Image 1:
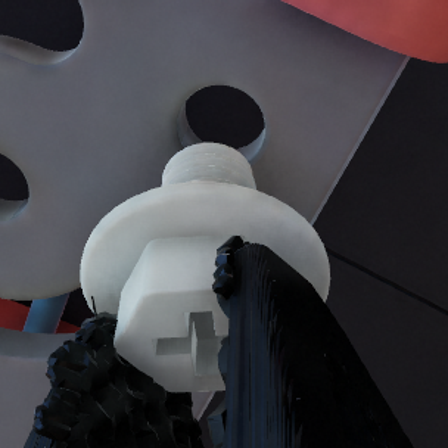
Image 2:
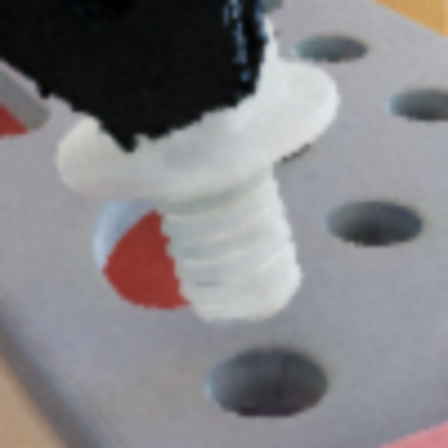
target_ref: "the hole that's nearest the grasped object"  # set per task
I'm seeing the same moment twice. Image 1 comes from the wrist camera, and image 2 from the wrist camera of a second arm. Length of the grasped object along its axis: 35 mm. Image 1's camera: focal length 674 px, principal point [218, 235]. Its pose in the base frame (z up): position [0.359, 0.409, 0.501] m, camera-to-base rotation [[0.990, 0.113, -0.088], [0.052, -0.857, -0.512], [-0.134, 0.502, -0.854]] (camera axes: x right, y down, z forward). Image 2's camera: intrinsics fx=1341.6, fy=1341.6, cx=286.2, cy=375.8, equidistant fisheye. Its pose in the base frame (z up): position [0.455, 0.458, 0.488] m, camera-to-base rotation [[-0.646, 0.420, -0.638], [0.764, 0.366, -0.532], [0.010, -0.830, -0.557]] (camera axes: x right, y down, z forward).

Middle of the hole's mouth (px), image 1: [220, 129]
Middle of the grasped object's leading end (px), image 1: [209, 171]
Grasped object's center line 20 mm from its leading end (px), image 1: [206, 257]
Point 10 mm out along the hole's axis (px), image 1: [212, 152]
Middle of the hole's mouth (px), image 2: [267, 381]
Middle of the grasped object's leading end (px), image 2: [248, 301]
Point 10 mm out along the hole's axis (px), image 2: [267, 314]
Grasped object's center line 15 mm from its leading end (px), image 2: [218, 196]
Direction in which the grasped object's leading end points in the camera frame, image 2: [0.23, 0.83, 0.51]
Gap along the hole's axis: 0.0104 m
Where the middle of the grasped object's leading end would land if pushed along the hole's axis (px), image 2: [249, 370]
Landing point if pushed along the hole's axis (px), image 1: [218, 147]
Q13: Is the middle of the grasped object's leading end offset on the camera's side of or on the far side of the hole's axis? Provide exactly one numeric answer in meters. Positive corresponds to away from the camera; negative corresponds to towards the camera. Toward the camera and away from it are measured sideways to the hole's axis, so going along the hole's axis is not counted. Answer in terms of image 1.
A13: 0.0033
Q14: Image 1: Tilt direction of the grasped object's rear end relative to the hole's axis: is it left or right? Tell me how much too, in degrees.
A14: 10 degrees right
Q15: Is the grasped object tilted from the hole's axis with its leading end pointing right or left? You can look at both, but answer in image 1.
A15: Left
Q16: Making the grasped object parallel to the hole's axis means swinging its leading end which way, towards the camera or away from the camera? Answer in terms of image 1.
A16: Away
